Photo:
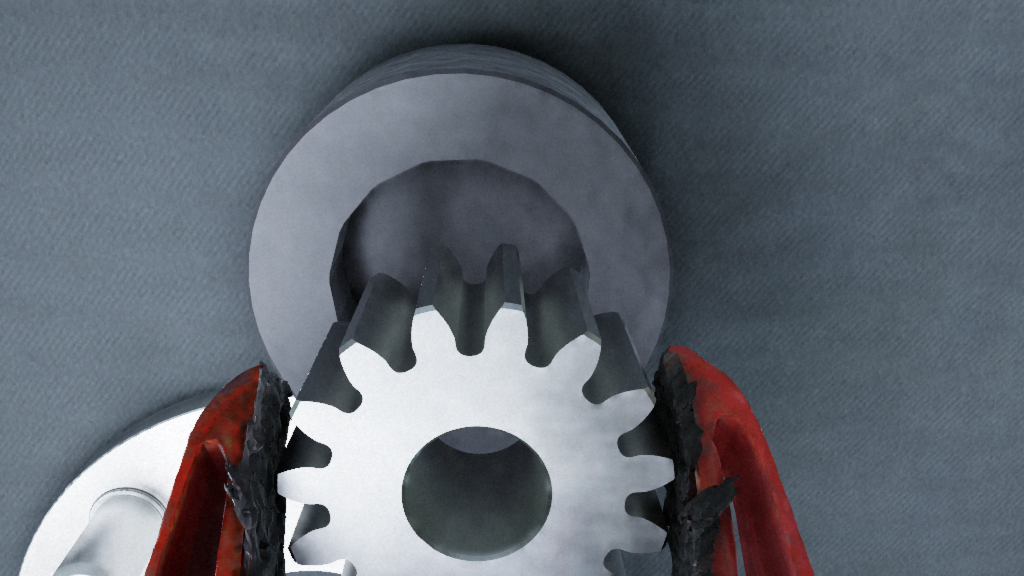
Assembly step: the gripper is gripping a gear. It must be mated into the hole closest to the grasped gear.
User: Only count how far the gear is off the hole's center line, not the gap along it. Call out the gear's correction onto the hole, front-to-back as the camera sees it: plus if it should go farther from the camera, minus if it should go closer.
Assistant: -1 mm
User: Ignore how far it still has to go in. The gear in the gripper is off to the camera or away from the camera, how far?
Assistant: Away from the camera, 1 mm.
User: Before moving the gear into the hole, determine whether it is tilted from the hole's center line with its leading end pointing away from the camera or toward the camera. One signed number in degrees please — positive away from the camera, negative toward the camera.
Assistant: 3.3
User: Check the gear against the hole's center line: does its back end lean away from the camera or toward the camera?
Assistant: toward
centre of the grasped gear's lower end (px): (479, 399)
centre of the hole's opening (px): (460, 286)
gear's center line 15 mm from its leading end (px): (478, 451)
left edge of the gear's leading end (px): (315, 389)
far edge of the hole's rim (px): (453, 403)
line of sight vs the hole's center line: 20.1°
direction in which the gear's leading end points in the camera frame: [-0.02, -0.29, 0.96]
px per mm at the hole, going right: 6.0
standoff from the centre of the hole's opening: 39 mm
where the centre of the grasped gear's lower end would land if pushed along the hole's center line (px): (483, 294)
